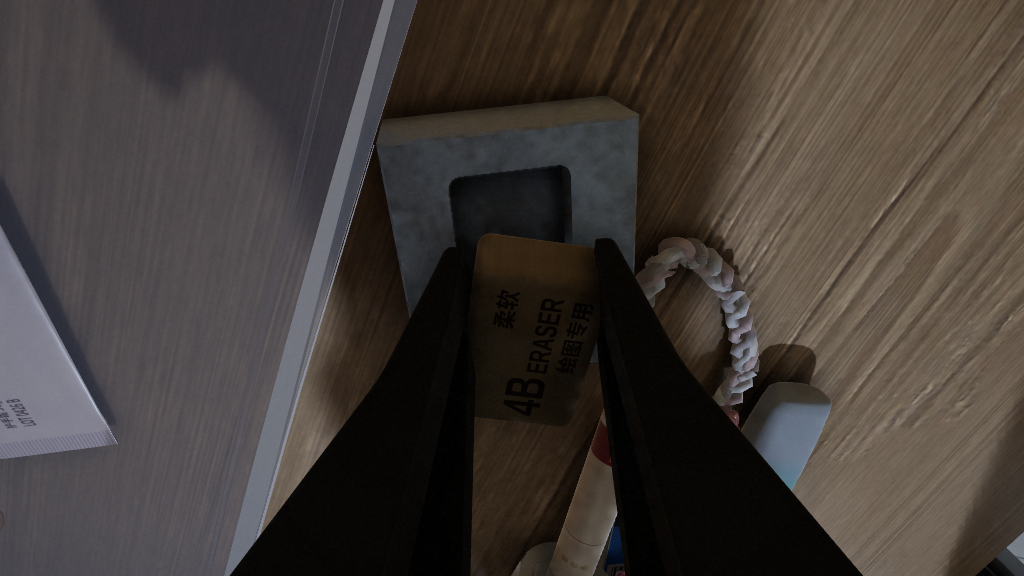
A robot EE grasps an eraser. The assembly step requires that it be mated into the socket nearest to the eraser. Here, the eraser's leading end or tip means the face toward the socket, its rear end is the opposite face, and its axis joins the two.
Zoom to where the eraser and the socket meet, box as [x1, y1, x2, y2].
[310, 70, 700, 460]
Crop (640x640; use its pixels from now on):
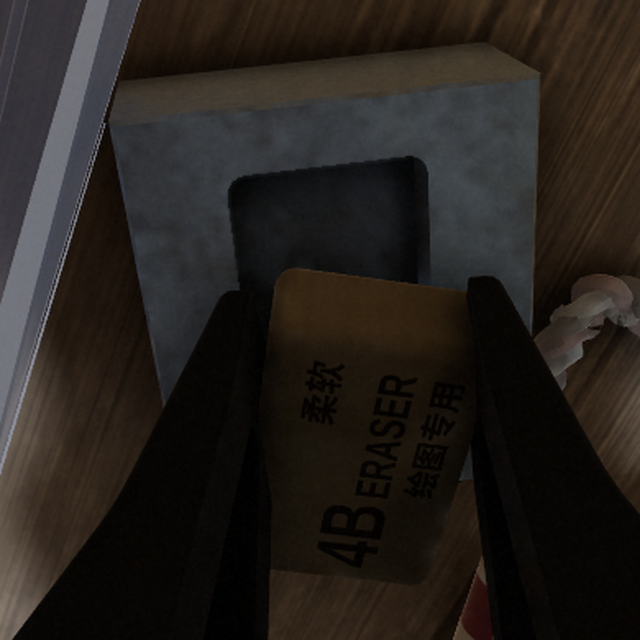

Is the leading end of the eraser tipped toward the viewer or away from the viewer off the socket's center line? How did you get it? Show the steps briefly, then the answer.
Leading end at [357, 401]
10 mm back along its center line: [357, 453]
If it were straight, that would be at [371, 443]
The difference has a component of 6.0 px away from the viewer
At about 6.82 px/mm, that's 6.0 / 6.82 = 0.9 mm
Its rear end leans asin(0.9 / 10) = 5° that way, so its leading end points toward the viewer
So: toward

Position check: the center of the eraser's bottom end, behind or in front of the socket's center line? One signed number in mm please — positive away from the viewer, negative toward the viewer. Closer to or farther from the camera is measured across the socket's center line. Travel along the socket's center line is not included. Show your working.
Leading end at [357, 401], socket at [338, 308]
Gap along the axis ≈ 12.0 mm
Pushed straight in, it lands at [342, 358]
Its miss has a component of 48.3 px away from the viewer
Scale that way ≈ 6.36 px/mm
Offset = 48.3 / 6.36 = 7.6 mm
So: +7.6

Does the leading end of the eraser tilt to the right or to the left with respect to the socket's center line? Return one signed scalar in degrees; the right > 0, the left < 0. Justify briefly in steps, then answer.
Leading end at [357, 401]
10 mm back along its center line: [357, 453]
If it were straight, that would be at [371, 443]
The difference has a component of 17.2 px to the left
At about 8.31 px/mm, that's 17.2 / 8.31 = 2.1 mm
Its rear end leans asin(2.1 / 10) = 12° that way, so its leading end points to the right
So: +12

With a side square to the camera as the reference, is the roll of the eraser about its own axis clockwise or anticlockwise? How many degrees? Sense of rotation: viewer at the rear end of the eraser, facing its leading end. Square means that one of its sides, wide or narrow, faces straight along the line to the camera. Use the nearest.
clockwise, 9°

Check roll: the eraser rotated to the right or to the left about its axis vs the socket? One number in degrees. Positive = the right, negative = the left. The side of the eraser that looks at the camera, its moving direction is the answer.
+12

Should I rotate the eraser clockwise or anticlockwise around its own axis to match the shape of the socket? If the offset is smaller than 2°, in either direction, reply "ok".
anticlockwise
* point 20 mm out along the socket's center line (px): [364, 379]
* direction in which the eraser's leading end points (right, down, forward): [0.02, -0.59, 0.80]
